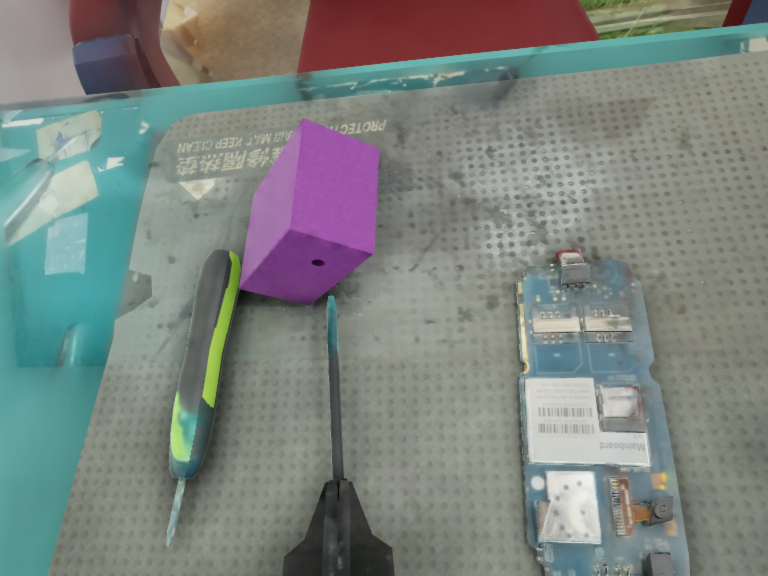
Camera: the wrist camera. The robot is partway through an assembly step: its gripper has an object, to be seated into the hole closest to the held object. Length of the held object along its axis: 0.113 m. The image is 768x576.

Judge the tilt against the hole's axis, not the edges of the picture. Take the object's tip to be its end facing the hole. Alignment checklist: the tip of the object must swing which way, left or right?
right
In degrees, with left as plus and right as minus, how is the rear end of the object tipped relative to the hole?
-7°
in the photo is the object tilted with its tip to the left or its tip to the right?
left
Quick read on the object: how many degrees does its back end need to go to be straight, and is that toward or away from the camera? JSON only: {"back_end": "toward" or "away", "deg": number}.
{"back_end": "toward", "deg": 5}
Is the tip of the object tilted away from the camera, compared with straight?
No
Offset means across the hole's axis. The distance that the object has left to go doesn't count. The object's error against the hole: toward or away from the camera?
Away
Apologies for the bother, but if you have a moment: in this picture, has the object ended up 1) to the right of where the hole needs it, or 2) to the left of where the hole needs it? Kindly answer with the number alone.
1
